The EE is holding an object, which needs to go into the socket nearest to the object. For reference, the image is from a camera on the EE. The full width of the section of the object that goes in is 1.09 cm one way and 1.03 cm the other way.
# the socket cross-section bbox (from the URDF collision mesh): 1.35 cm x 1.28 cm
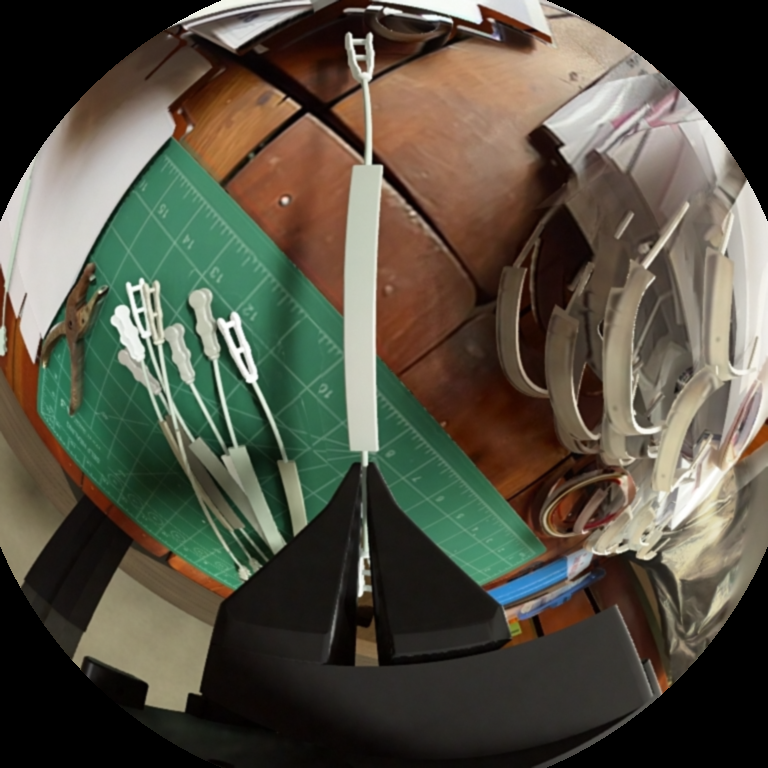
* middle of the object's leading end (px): (369, 593)
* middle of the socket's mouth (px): (361, 614)
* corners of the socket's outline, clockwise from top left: (353, 601), (376, 607), (369, 628), (345, 622)
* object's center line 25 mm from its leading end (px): (365, 561)
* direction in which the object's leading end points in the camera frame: [0.03, 0.98, 0.22]
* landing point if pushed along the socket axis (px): (370, 604)

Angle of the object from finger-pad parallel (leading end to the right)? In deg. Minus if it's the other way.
+3

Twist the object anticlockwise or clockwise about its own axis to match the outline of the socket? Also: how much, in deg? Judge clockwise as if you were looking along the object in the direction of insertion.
7 deg clockwise

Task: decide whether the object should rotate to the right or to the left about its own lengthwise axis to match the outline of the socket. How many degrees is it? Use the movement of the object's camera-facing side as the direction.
7 deg left

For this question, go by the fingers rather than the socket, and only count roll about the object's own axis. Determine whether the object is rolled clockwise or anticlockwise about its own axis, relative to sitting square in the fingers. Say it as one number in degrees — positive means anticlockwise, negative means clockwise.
-12

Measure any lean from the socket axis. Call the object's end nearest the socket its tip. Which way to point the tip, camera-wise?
Away from the camera.

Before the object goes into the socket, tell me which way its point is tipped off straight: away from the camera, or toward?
Toward

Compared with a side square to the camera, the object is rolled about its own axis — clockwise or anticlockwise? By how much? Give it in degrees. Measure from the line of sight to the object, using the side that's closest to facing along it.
16 deg clockwise

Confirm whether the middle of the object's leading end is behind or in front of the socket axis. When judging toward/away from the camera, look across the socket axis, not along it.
behind

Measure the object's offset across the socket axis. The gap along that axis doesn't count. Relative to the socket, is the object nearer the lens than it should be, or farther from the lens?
Farther
